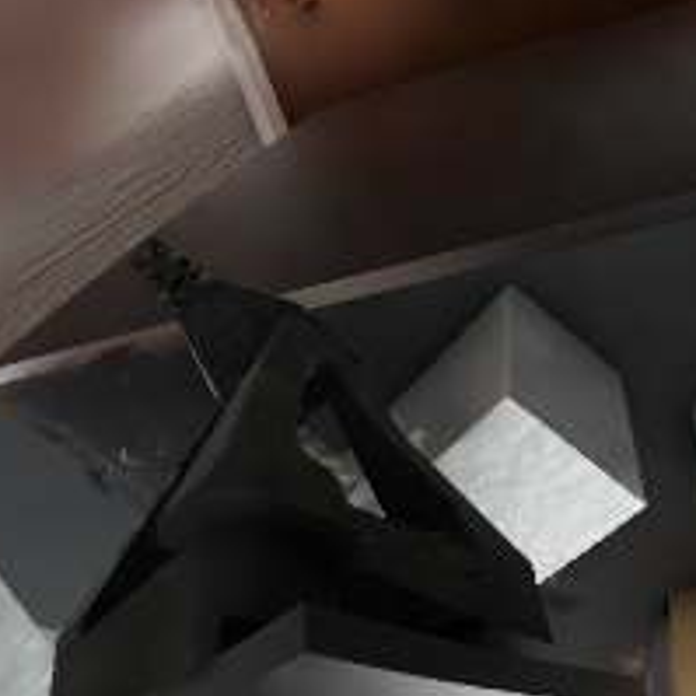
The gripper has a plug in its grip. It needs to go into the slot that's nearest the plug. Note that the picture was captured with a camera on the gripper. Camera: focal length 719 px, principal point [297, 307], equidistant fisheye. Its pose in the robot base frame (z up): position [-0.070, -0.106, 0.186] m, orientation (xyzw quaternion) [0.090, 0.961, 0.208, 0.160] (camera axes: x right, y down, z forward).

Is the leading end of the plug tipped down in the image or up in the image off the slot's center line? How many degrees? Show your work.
Leading end at [378, 456]
50 mm back along its center line: [231, 329]
If it were straight, that would be at [221, 342]
The difference has a component of 15.9 px up in the image
At about 3.97 px/mm, that's 15.9 / 3.97 = 4.0 mm
Its rear end leans asin(4.0 / 50) = 5° that way, so its leading end points down in the image
Answer: 5° down
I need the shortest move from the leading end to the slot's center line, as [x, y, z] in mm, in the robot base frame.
[2.2, 1.9, 1.1]
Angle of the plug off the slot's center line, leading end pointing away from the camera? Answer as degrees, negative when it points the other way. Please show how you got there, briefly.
If it were straight, the plug would be seen about 75° from end-on
It's seen about 74° from end-on
Its rear end leans 75 - 74 = 1° closer to the camera, so its leading end points farther from the camera
Answer: 1
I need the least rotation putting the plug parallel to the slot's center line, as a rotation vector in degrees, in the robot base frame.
[-1, -1, 4]
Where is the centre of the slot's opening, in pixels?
[382, 473]
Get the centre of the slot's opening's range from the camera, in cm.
19.0 cm
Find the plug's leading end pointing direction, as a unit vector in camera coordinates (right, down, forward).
[0.75, 0.66, 0.05]
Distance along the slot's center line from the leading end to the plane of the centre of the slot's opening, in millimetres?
3.8 mm
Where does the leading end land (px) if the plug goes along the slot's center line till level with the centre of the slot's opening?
[389, 464]
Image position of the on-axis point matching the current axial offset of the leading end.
[370, 465]
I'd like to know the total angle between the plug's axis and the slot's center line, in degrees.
5
